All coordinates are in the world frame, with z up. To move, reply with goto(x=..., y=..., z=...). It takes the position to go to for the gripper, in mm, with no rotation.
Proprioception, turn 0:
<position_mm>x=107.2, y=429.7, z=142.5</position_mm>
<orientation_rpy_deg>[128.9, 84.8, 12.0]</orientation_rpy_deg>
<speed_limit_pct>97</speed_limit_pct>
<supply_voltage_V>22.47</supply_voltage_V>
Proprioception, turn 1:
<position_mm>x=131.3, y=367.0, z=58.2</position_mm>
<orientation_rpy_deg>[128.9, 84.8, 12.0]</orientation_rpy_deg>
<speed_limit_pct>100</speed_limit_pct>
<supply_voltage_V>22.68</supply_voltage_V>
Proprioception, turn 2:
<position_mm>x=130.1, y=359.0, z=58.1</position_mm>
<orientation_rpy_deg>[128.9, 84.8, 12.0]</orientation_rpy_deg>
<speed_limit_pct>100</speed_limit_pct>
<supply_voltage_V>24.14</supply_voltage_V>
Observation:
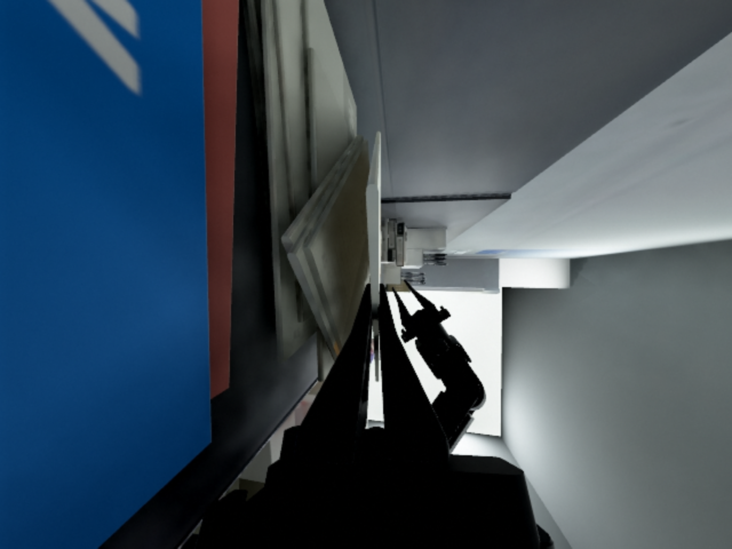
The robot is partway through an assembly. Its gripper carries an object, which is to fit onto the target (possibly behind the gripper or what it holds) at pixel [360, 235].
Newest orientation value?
[128.9, 84.8, 12.0]
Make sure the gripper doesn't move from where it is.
goto(x=130.1, y=359.0, z=58.1)
